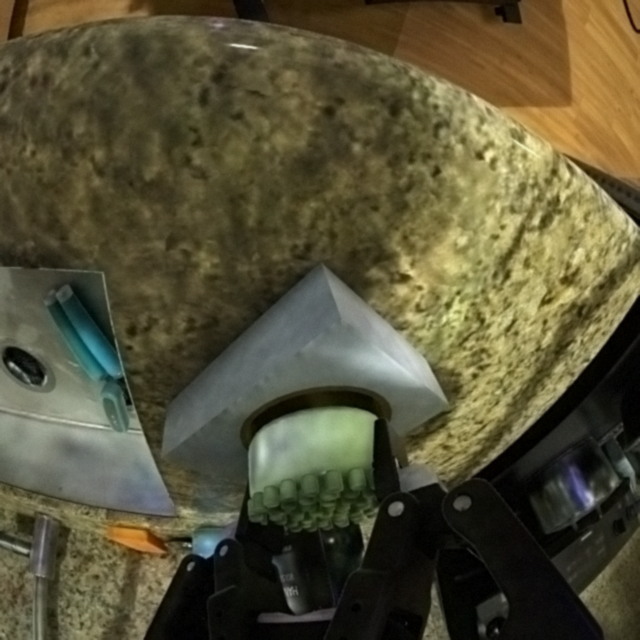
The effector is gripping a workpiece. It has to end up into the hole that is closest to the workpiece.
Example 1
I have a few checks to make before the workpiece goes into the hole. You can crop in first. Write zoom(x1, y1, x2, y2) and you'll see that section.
zoom(200, 320, 430, 550)
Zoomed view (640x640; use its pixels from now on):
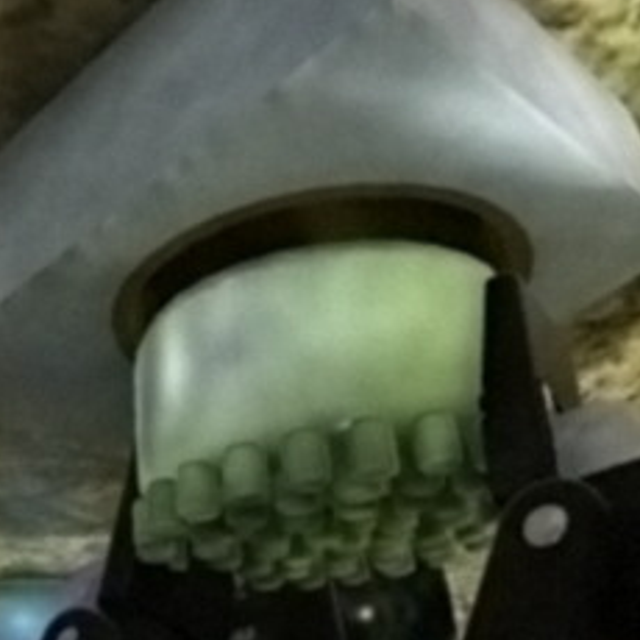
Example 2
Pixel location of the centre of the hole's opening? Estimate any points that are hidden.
(327, 315)
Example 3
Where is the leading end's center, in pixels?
(328, 336)
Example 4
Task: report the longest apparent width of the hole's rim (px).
391
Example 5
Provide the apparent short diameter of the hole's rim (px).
191
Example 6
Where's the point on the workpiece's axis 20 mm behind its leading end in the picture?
(348, 450)
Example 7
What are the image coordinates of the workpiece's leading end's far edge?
(343, 405)
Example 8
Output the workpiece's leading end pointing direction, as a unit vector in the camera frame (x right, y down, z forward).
[-0.15, -0.64, 0.76]
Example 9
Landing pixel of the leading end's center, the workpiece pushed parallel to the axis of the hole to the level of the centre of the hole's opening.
(326, 323)
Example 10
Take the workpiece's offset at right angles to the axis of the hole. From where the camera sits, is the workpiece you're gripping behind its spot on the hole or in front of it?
Behind
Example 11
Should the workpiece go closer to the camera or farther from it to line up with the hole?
Closer
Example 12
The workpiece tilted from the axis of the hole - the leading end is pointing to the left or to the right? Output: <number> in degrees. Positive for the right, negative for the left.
2
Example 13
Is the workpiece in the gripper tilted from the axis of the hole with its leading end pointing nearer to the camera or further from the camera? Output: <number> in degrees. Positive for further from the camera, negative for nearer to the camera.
0
